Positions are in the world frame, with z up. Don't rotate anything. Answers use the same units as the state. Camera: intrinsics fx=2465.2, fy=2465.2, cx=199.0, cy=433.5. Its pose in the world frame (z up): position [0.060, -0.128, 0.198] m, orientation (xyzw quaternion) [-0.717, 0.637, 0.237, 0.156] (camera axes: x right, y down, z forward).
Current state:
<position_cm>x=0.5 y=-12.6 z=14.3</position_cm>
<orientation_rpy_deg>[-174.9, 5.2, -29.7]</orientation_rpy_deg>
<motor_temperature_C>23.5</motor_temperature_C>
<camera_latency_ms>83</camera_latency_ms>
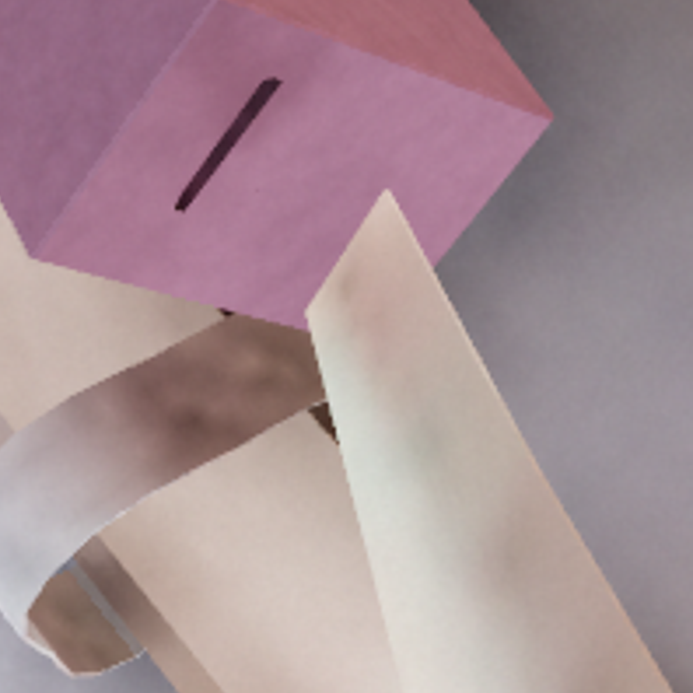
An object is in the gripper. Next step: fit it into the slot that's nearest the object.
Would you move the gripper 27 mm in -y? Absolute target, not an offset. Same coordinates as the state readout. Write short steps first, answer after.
Now at x=0.5 y=-12.6 z=14.3
Move by x=0.0 y=-2.7 z=0.0
x: 0.5 + 0.0 = 0.5
y: -12.6 - 2.7 = -15.3
z: 14.3 + 0.0 = 14.3
Final answer: x=0.5 y=-15.3 z=14.3
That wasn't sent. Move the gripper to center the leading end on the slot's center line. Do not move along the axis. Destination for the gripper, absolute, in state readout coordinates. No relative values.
x=0.4 y=-12.3 z=14.7
